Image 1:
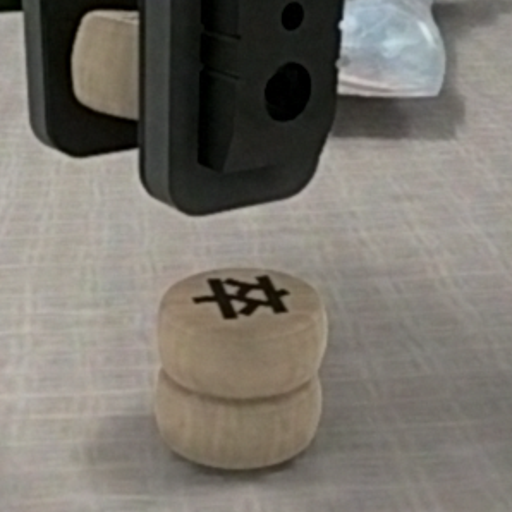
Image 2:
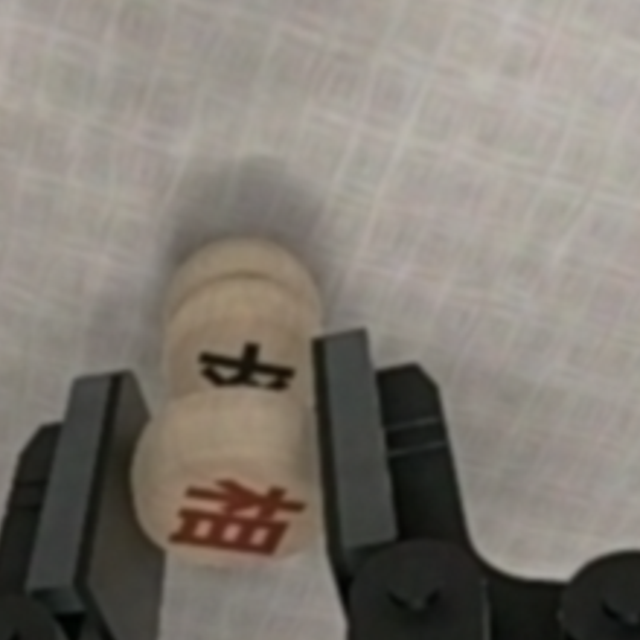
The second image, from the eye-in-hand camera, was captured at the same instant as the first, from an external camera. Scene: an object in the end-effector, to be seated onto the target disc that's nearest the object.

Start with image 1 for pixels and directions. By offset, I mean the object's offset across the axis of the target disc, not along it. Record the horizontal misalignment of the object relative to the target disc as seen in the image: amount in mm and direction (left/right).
10.2 mm left
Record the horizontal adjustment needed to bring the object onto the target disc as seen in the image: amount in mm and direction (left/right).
10.2 mm right
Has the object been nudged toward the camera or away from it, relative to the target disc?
Toward it
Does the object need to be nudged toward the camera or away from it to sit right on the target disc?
Away from it
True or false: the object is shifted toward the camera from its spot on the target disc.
True
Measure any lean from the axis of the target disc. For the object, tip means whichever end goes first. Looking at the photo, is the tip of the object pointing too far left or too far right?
It's pointing too far left.
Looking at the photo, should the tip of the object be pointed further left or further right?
It should be pointed further right.
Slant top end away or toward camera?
toward
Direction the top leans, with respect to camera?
Away from the camera.
